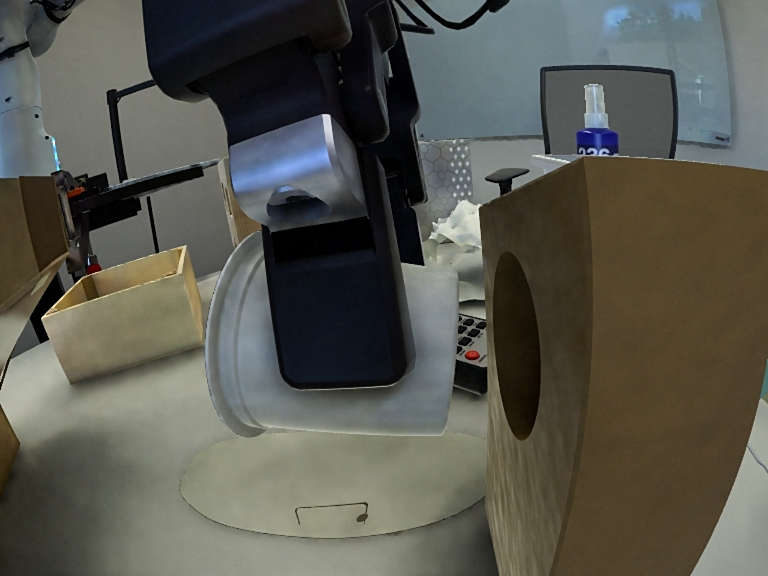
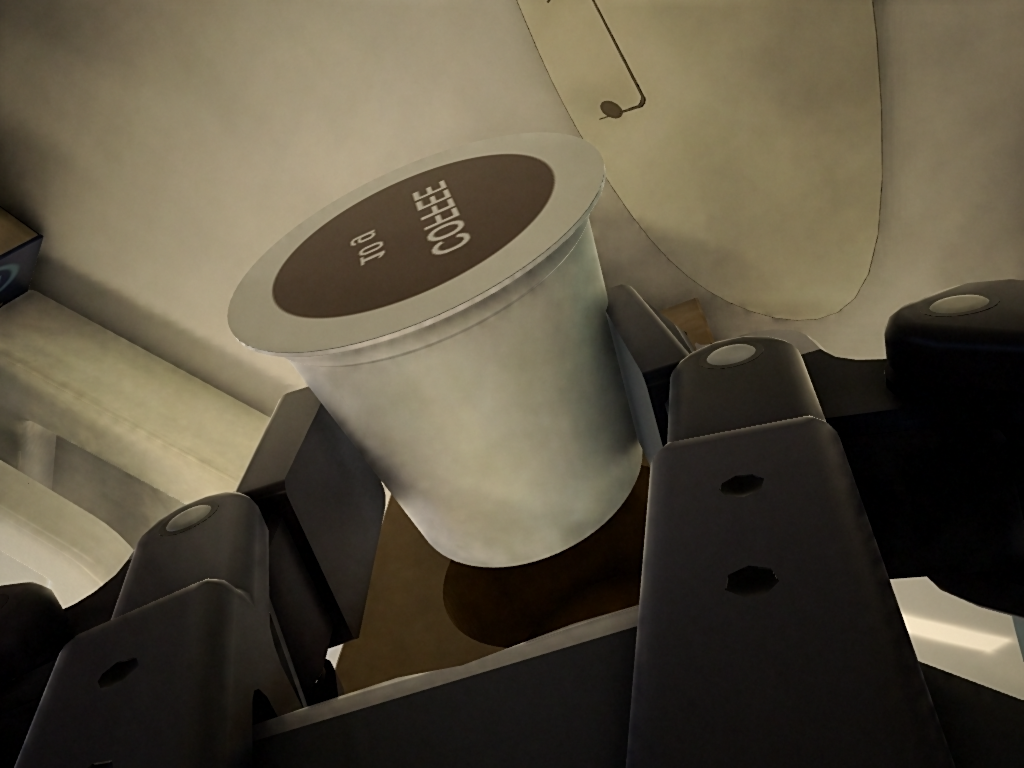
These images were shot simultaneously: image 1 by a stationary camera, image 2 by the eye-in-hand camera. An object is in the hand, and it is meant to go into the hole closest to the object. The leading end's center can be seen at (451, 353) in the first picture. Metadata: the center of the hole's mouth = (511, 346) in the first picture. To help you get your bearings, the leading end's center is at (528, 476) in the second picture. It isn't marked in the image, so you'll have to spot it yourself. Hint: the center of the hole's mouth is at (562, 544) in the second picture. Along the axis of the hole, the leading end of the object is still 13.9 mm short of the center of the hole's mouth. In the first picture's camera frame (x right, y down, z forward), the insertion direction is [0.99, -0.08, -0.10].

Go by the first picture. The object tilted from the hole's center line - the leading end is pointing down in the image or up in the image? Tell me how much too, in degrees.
9 degrees down
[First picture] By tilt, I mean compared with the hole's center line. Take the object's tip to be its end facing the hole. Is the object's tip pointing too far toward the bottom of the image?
Yes
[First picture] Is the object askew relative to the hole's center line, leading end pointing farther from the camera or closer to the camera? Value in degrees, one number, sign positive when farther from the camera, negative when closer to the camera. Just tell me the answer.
-1
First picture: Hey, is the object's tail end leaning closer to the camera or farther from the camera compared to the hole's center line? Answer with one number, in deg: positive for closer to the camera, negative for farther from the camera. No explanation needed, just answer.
-1
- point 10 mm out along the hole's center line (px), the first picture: (468, 350)
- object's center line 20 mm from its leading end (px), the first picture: (362, 345)
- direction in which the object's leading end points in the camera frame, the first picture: [0.99, 0.07, -0.14]
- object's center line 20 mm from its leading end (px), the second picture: (481, 377)
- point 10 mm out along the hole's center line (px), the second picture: (538, 497)
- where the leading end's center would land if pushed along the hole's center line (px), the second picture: (561, 543)
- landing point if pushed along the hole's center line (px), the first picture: (511, 347)
